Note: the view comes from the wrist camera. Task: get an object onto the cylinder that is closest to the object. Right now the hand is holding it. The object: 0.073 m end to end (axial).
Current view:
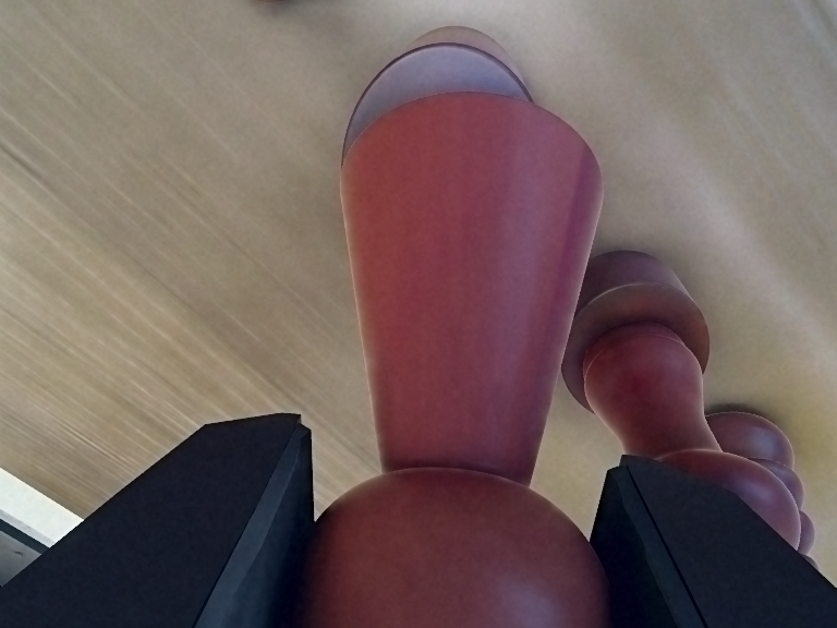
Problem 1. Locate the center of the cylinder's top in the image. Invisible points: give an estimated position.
(443, 184)
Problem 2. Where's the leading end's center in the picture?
(468, 203)
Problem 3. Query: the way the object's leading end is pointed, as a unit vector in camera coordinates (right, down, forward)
[0.10, -0.83, 0.55]
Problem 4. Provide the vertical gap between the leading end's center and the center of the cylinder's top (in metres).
0.0097 m
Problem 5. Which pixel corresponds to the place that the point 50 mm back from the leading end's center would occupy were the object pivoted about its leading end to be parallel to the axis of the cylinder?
(461, 432)
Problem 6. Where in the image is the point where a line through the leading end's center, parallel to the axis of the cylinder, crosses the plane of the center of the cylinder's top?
(468, 183)
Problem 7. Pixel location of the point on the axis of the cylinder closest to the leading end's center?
(439, 204)
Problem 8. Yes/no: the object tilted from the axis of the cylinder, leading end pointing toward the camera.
yes
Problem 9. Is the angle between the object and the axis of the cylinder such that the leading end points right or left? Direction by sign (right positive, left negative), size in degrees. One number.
0
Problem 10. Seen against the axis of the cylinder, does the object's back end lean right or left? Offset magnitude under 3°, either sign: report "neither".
neither
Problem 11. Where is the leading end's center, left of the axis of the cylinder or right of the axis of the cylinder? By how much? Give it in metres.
right, 0.0042 m
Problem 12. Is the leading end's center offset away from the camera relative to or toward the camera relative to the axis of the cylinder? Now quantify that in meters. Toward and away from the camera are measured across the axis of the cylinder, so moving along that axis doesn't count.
toward, 0.0004 m
